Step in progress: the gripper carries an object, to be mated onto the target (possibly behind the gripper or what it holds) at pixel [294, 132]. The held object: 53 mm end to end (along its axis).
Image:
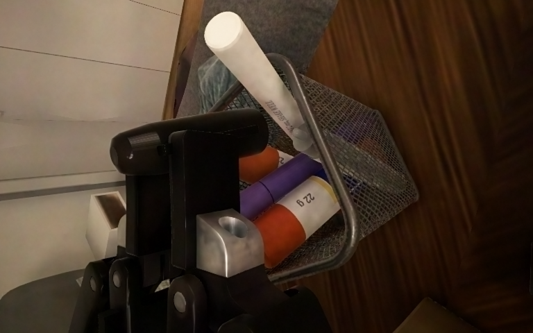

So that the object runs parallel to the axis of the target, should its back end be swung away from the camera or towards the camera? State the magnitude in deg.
away, 3.6°
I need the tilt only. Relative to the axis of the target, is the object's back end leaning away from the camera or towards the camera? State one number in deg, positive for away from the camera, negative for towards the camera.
-3.6
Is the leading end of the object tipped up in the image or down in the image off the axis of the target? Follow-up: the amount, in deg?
up, 8.3°
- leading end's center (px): (251, 131)
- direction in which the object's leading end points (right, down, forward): [0.68, -0.21, 0.70]
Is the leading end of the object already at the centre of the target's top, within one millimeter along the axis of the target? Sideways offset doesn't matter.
no
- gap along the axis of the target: 24.9 mm
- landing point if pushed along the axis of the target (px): (294, 132)
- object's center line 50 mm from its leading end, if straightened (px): (116, 128)
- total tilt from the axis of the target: 9.1°
